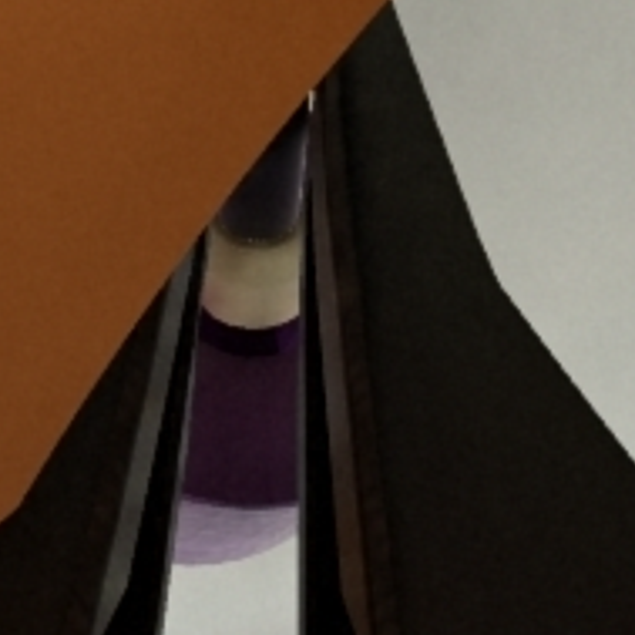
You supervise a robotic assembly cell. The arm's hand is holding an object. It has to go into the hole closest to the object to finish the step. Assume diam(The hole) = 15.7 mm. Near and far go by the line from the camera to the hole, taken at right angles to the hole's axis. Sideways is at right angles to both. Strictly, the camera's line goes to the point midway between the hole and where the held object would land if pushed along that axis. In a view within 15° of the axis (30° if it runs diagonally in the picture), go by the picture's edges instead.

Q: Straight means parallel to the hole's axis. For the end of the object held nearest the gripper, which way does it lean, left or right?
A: left
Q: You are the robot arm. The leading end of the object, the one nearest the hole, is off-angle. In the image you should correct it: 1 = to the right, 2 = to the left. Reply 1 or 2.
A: 2
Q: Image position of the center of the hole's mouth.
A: [249, 288]
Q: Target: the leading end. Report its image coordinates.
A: [254, 279]
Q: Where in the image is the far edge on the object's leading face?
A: [282, 232]
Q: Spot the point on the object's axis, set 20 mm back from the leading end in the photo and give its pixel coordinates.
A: [259, 185]
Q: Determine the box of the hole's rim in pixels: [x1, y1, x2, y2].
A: [172, 222, 324, 357]
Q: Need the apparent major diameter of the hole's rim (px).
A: 153 px
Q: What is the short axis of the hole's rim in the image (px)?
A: 133 px
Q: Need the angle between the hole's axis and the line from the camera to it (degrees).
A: 24 degrees
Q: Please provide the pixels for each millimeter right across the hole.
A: 9.6
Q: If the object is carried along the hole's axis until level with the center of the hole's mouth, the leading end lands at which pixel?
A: [248, 289]
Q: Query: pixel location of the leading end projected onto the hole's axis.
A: [255, 278]
